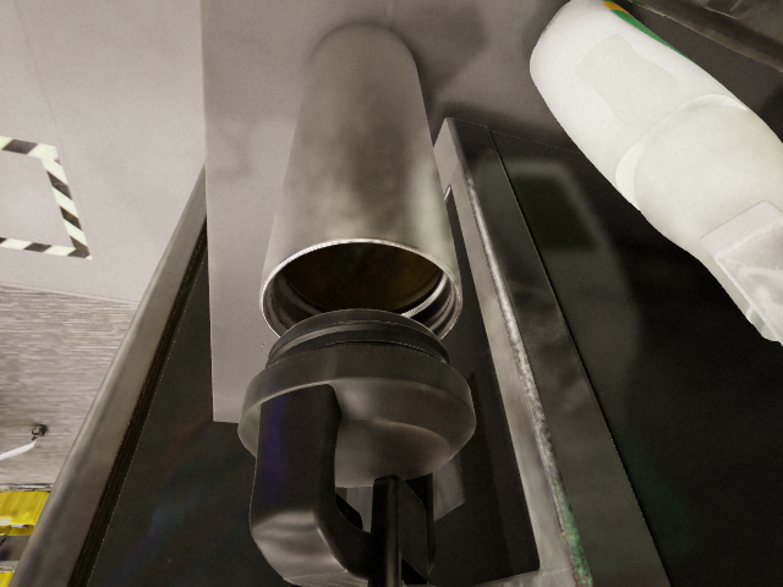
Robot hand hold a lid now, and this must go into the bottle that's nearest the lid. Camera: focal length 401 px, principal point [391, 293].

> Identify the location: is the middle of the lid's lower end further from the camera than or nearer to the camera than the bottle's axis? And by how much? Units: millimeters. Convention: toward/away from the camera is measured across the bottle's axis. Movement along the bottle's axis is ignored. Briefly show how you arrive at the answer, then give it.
Leading end at [359, 359], bottle at [362, 313]
Gap along the axis ≈ 12.5 mm
Pushed straight in, it lands at [360, 331]
Its miss has a component of 18.0 px further from the camera
Scale that way ≈ 1.56 px/mm
Offset = 18.0 / 1.56 = 11.5 mm
So: Further, 11.5 mm
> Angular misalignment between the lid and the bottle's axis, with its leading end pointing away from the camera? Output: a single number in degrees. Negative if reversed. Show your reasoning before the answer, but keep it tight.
If it were straight, the lid would be seen about 59° from end-on
It's seen about 58° from end-on
Its back end leans 59 - 58 = 1° nearer to the camera, so its leading end points further from the camera
So: 1
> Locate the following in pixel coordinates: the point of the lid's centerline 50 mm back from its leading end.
[359, 507]
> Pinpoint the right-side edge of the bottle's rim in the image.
[456, 313]
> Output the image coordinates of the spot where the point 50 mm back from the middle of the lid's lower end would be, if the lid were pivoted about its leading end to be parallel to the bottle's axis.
[358, 508]
